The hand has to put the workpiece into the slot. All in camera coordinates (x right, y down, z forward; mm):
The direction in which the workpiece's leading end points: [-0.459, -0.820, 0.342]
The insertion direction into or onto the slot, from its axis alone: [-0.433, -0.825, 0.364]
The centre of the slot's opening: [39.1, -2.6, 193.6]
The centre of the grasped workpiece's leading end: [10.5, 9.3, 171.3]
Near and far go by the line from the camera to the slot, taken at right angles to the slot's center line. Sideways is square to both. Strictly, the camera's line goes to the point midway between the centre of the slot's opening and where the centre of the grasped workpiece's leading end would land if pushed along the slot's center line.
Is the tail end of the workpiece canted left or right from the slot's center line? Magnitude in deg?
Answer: Right, 1°
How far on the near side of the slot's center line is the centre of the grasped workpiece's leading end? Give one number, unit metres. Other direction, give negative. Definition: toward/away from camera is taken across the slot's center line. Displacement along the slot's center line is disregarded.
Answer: 0.0252
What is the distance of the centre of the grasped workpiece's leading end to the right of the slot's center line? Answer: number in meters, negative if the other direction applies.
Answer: -0.0282
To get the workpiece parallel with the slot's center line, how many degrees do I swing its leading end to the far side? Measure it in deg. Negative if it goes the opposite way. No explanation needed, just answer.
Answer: 2
